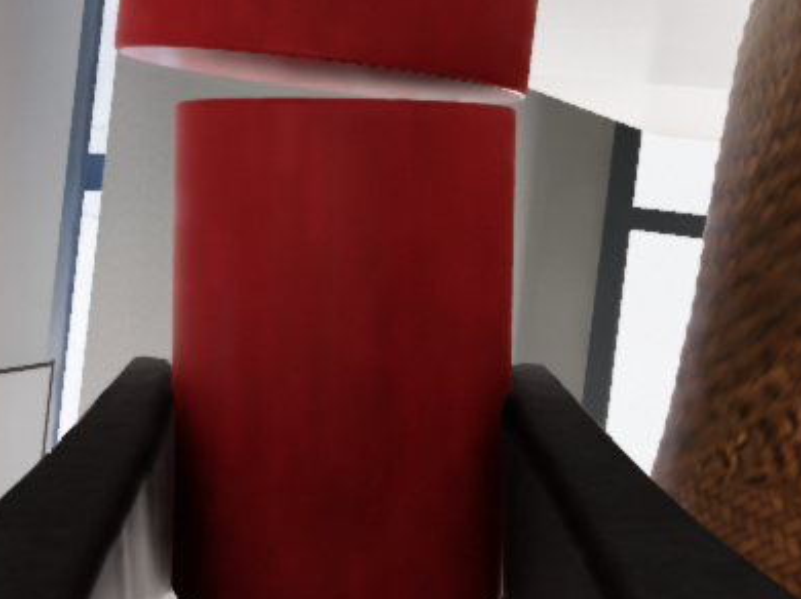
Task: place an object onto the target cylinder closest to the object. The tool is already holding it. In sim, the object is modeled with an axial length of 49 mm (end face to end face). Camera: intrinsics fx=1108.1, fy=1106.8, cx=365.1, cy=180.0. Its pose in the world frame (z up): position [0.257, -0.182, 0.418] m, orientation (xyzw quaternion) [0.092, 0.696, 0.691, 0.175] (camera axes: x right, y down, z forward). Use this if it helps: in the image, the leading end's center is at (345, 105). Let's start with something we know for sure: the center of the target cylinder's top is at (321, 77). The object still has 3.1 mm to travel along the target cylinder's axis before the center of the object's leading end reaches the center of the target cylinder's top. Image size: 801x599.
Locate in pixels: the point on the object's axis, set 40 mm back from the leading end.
(340, 488)
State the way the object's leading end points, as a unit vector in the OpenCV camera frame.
[0.02, -1.00, -0.03]
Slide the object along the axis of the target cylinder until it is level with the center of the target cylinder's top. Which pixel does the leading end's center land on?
(349, 75)
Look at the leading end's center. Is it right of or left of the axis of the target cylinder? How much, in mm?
right, 3 mm
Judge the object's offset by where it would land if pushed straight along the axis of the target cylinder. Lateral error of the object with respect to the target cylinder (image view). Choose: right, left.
Right
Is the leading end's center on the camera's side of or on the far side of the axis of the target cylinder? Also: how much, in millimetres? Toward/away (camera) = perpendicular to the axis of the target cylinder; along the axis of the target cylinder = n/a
Can't tell exactly from this view: somewhere between 13 mm to the camera's side and 0 mm. A closer look or another angle would help.
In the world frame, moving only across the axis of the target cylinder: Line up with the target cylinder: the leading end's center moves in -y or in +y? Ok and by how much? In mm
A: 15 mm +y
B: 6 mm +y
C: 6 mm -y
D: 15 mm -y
B
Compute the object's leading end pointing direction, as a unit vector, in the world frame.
[0.09, -0.05, -0.99]
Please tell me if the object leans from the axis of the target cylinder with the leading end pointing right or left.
left
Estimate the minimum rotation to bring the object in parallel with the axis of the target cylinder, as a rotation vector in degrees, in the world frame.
[3, 5, 0]
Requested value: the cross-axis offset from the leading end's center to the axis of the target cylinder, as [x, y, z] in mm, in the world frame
[5.6, 5.5, 0.0]
